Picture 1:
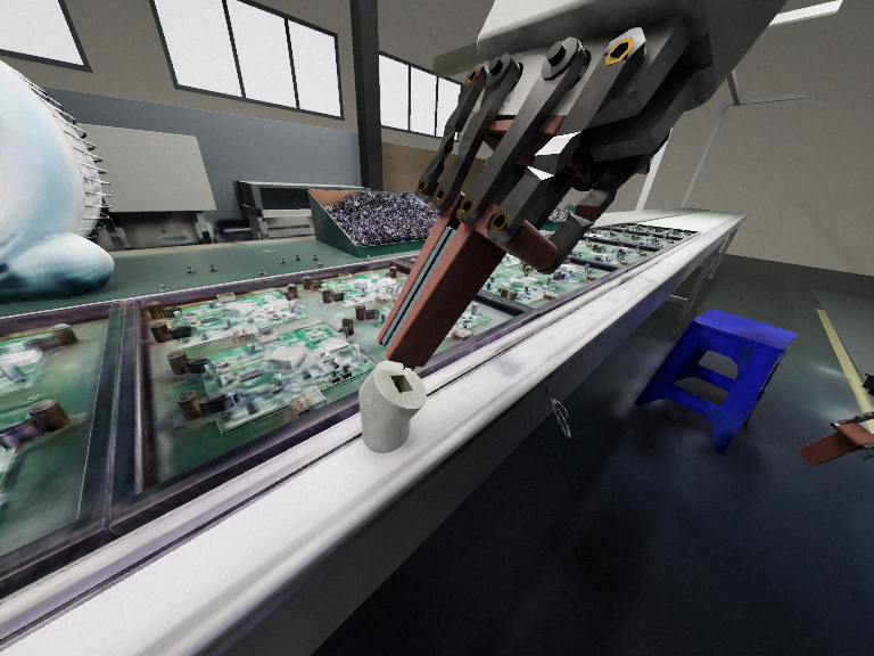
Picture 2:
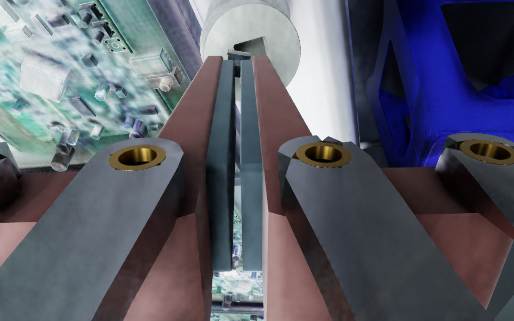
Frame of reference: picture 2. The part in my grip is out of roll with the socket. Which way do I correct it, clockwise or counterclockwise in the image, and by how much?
Counterclockwise, by 23°.
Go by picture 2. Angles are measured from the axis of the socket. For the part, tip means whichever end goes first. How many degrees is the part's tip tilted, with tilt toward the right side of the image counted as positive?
9°
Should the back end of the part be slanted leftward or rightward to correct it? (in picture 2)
It should be slanted rightward.
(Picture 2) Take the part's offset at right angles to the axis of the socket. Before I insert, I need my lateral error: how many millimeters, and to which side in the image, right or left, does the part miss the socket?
6 mm, left
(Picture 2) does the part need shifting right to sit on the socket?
yes
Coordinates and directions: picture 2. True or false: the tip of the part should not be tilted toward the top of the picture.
True
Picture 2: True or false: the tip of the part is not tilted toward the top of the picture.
False
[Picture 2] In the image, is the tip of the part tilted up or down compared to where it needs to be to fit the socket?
up
